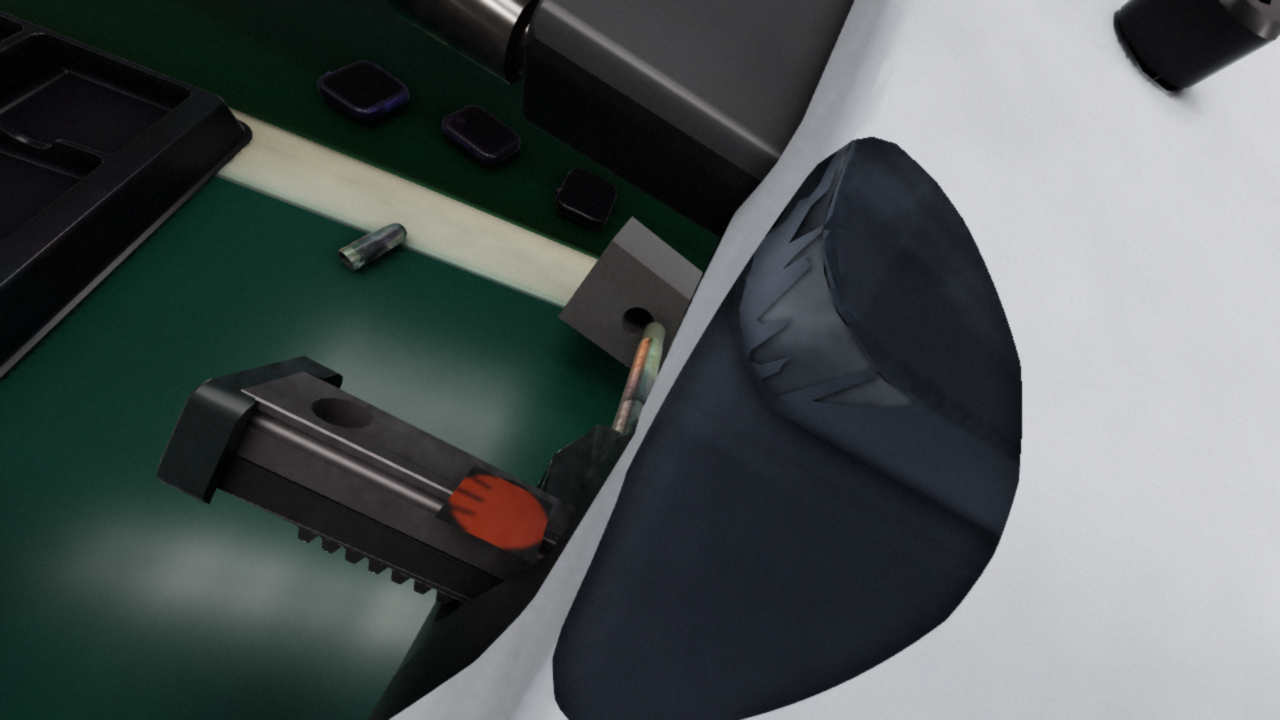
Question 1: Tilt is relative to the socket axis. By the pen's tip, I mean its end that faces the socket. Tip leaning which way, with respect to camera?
Toward the camera.
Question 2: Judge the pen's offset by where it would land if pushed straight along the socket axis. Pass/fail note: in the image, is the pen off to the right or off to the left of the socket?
Off to the right
